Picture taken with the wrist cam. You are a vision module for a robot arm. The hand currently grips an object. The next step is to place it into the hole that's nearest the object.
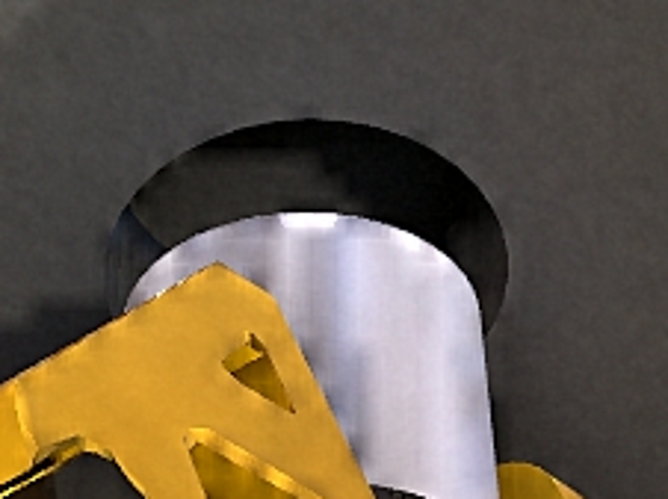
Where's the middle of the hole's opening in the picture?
(306, 279)

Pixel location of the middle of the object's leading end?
(300, 317)

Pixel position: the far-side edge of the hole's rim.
(312, 422)

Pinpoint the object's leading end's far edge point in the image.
(305, 415)

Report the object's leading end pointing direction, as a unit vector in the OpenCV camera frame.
[-0.01, -0.76, 0.65]

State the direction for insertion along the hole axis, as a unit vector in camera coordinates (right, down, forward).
[-0.01, -0.62, 0.78]

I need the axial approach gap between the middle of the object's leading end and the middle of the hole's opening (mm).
5.4 mm

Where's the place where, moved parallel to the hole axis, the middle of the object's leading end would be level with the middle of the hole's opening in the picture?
(298, 259)

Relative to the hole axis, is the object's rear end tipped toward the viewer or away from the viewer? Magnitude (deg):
away, 11 deg

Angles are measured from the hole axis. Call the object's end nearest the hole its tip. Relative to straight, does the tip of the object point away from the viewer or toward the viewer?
toward

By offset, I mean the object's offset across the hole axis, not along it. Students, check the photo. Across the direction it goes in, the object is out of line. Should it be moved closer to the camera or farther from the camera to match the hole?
Farther

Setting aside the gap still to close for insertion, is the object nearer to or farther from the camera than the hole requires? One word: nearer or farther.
nearer
